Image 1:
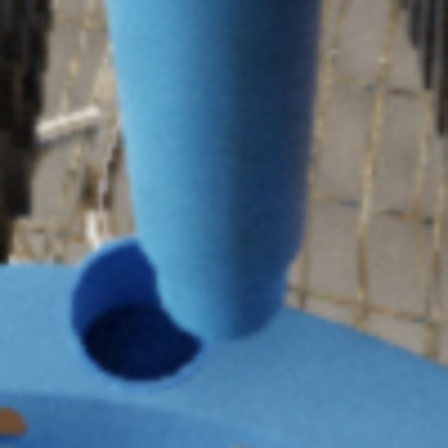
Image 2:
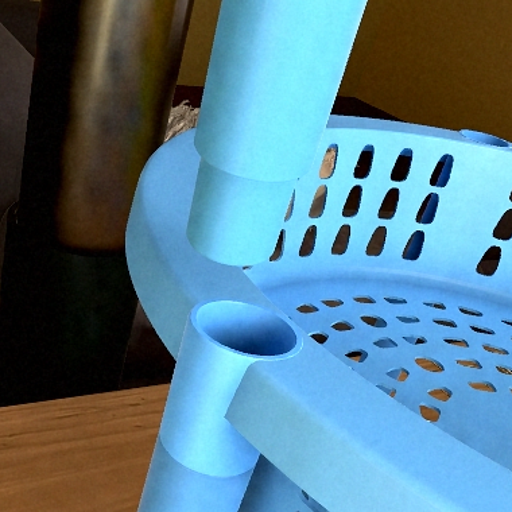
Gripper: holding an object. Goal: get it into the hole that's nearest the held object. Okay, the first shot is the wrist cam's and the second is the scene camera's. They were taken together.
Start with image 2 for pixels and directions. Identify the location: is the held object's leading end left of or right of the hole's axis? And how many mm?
7.9 mm left

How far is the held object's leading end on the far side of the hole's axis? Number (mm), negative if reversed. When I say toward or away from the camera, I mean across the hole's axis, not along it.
+6.7

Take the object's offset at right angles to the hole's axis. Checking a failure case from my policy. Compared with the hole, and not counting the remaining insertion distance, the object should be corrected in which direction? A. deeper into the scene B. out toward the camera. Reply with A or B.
B

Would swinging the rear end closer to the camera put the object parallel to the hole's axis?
no

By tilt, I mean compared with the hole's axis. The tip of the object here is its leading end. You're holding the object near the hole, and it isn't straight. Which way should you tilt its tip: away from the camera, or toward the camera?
toward

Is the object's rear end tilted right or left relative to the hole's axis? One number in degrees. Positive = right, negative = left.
-1
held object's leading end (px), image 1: (222, 281)
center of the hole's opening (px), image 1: (142, 311)
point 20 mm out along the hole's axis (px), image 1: (146, 263)
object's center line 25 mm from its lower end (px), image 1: (220, 188)
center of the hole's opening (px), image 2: (246, 326)
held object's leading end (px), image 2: (229, 241)
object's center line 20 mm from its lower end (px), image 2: (255, 143)
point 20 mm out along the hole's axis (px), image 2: (277, 231)
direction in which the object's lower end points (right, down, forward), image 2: [-0.12, 0.72, 0.68]
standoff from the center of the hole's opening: 13.1 mm
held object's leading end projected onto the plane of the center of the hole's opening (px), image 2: (212, 300)
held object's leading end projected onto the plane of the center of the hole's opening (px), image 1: (215, 312)

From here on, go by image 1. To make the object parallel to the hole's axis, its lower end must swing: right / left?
left

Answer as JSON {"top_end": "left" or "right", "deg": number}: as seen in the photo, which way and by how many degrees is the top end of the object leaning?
{"top_end": "left", "deg": 6}

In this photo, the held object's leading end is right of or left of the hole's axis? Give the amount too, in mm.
10.2 mm right

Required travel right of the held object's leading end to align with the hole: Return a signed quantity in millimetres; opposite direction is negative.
-10.2
